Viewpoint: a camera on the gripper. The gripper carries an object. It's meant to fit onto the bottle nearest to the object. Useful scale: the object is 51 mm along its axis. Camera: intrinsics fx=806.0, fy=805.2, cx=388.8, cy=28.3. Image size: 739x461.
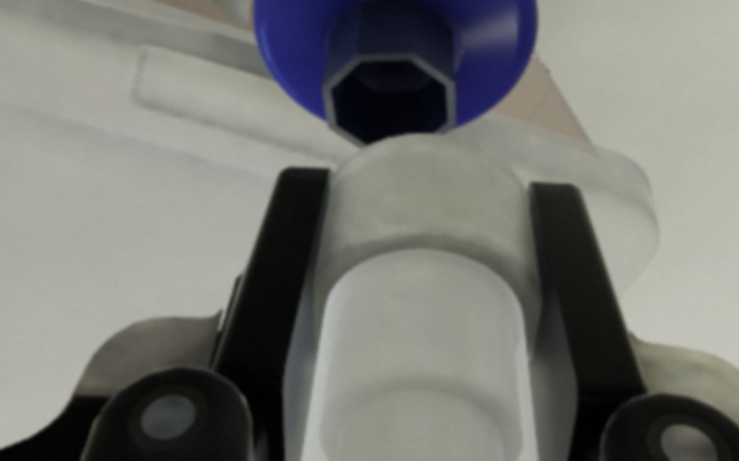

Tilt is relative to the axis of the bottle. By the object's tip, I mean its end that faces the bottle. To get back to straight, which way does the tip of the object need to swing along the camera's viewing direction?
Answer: Toward the camera
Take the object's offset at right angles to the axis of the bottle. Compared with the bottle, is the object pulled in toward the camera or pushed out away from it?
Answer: Pulled in
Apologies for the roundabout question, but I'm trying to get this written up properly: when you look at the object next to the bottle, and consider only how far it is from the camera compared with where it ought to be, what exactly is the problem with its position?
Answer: It's too close to the camera
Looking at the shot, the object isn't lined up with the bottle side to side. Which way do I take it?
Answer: Left
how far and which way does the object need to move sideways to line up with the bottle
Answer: 5.6 mm left
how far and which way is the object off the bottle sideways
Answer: 5.6 mm right
